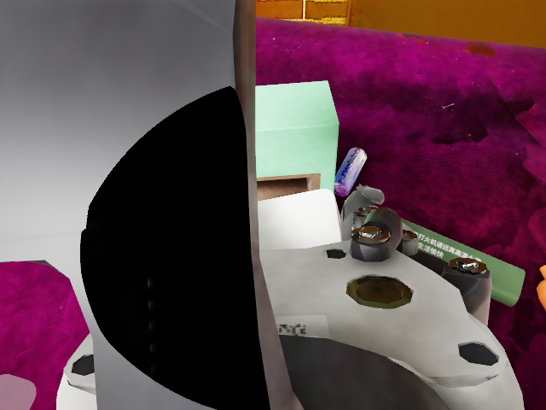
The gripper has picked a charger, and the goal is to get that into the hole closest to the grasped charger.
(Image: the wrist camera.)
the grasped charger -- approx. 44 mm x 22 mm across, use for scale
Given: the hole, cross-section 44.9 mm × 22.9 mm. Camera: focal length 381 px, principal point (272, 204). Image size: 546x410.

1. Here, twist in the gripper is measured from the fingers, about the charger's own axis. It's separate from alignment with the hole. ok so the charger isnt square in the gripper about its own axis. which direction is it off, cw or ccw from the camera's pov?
ccw
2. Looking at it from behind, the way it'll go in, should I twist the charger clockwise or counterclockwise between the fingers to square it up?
clockwise
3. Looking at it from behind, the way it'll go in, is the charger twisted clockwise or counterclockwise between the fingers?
counterclockwise
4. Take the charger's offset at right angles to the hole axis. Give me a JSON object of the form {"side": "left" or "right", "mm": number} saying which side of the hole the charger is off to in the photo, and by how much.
{"side": "right", "mm": 11}
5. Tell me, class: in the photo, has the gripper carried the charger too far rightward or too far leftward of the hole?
It has carried it too far rightward.
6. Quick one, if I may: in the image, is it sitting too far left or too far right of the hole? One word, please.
right
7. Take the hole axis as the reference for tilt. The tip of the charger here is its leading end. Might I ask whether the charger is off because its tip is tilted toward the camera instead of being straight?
Yes
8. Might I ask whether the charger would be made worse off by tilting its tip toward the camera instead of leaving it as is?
Yes
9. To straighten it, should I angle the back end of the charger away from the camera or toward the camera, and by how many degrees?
Toward the camera, 8 degrees
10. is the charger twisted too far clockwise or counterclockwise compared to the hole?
counterclockwise
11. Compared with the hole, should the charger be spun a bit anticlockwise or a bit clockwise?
clockwise
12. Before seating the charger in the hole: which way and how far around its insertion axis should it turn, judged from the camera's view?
clockwise 13°
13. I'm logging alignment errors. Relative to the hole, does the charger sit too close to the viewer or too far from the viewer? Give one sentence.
It sits too close to the viewer.
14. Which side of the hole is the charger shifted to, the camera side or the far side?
The camera side, 14 mm.
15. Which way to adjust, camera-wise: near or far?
Far.
